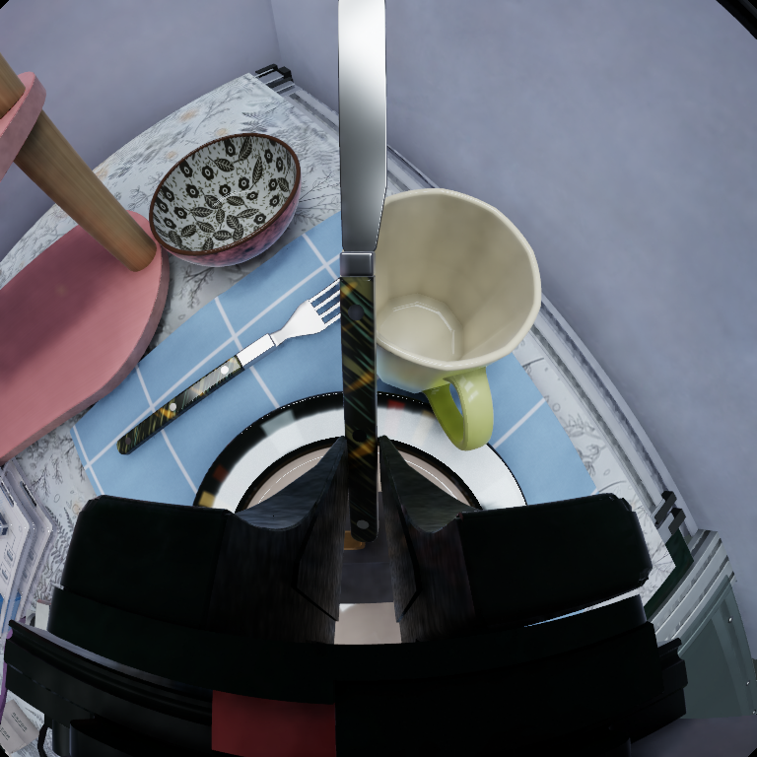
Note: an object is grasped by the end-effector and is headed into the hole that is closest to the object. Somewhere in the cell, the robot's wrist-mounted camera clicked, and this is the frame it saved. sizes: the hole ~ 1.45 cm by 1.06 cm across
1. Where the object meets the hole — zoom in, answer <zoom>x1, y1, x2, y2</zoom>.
<zoom>310, 450, 430, 570</zoom>
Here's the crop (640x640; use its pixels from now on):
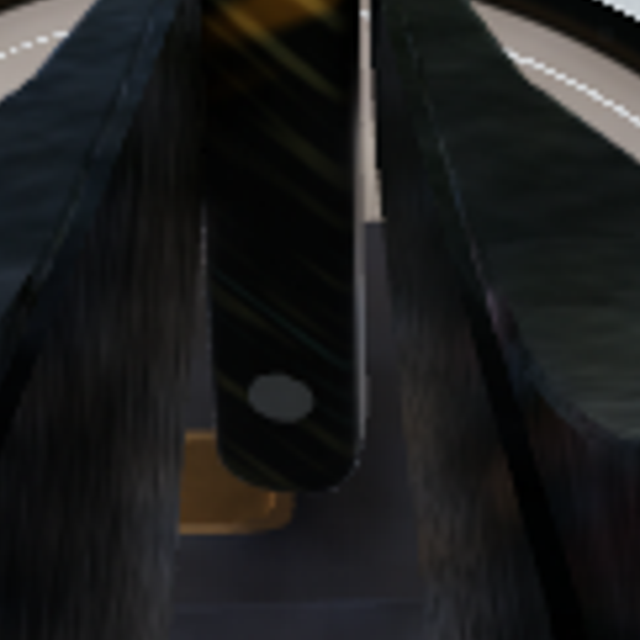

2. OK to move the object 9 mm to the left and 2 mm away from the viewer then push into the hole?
Not yet. Turn the object 10° anticlockwise, as seen from its back end. Then make that move, and push it straight in.

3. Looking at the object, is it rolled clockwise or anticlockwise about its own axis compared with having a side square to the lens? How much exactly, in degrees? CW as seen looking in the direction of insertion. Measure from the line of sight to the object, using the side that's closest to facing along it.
clockwise, 10°
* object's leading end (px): [292, 467]
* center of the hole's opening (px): [191, 481]
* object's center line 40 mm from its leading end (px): [279, 107]
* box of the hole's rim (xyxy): [108, 439, 274, 524]
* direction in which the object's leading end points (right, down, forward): [0.00, 0.93, 0.37]
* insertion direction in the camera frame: [0.00, 0.93, 0.36]
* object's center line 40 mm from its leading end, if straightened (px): [283, 103]
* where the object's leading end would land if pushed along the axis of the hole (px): [293, 495]
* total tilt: 1°
